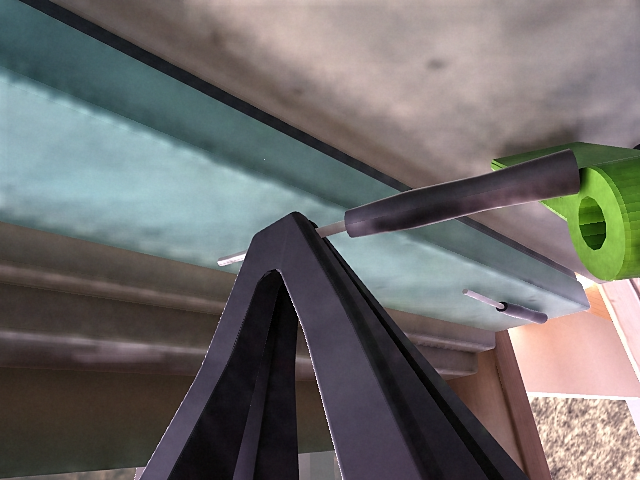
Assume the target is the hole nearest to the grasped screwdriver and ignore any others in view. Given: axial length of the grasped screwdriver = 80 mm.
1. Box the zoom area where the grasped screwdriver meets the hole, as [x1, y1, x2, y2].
[320, 20, 640, 340]
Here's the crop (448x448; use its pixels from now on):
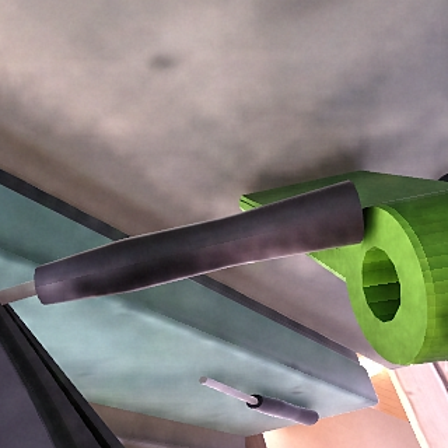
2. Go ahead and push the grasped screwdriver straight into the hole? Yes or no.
No. Swing the grasped screwdriver's rear end 10° closer to the camera, pivoting on its leading end. Move the grasped screwdriver 0.009 m down in the image and 0.001 m closer to the camera. Then slide it straight in.
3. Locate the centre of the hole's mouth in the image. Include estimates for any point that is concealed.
(379, 285)
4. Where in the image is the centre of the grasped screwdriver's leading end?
(354, 211)
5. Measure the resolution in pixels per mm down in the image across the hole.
8.9
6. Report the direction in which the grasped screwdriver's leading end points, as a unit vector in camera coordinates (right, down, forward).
[0.89, -0.16, -0.43]
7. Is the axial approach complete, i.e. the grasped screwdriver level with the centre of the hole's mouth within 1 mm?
yes
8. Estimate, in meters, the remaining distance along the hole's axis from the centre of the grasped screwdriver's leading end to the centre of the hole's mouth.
0.001 m
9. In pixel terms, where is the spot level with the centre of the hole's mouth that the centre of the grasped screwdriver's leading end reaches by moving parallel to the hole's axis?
(361, 210)
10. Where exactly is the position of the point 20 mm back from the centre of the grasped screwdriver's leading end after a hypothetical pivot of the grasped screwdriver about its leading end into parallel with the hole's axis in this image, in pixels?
(173, 246)
